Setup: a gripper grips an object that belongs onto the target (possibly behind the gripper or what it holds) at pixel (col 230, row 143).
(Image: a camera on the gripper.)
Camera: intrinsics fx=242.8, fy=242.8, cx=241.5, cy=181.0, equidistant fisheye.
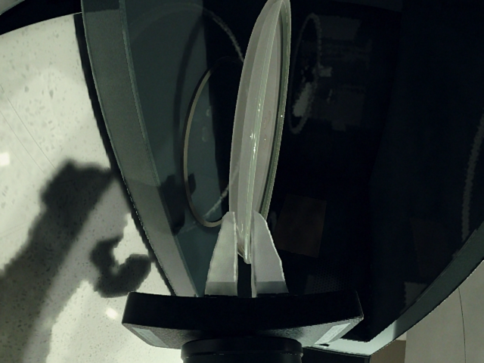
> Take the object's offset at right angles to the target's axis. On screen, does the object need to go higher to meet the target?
No

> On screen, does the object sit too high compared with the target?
Yes

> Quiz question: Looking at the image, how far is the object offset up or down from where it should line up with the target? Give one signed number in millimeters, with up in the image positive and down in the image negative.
+21.7 mm

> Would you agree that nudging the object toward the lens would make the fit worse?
No

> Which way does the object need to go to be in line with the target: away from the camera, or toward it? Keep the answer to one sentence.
It needs to go toward the camera.

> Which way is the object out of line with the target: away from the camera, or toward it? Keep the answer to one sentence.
It is out of line away from the camera.

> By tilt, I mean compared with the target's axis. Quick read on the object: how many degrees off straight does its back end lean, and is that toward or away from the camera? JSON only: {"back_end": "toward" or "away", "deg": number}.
{"back_end": "away", "deg": 8}

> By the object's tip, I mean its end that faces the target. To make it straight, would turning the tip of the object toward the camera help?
No
